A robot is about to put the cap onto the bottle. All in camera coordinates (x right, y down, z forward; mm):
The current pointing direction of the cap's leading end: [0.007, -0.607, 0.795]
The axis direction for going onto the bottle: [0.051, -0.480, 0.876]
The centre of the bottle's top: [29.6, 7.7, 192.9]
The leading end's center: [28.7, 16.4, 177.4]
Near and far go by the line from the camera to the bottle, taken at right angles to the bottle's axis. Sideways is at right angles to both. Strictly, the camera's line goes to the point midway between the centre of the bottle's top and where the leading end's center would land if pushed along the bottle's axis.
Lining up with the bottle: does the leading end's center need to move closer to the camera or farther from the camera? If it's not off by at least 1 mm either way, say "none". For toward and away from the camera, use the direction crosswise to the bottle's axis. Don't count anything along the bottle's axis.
none
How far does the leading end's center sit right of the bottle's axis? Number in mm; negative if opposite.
0.0
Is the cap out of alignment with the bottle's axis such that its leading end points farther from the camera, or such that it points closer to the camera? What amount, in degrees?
9° closer
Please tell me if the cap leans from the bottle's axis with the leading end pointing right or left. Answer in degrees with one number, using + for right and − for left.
-1
